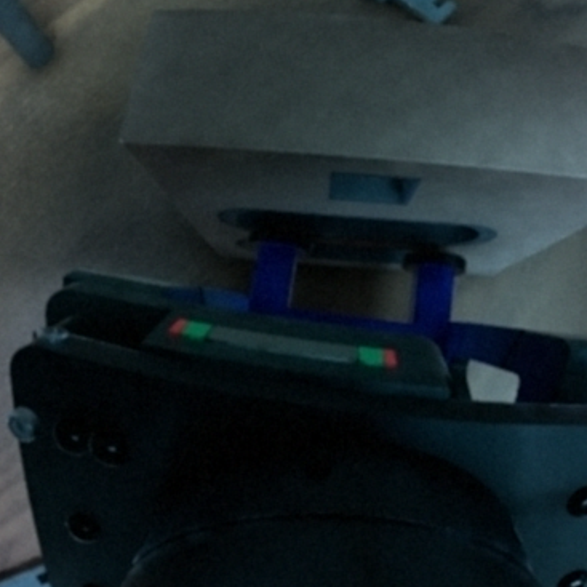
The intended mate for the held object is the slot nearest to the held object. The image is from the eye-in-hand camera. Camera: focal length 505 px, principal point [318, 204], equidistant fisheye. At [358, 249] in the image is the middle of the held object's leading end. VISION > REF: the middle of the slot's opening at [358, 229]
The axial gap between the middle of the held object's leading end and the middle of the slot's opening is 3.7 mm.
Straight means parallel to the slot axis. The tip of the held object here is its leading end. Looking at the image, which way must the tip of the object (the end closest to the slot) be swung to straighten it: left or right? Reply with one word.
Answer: left

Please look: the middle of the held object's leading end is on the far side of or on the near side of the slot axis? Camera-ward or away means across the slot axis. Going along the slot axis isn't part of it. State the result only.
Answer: far side
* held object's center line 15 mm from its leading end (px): [352, 293]
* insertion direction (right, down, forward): [0.08, -0.95, 0.29]
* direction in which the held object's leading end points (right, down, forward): [0.14, -0.95, 0.29]
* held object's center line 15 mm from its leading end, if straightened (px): [355, 293]
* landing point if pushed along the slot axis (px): [358, 238]
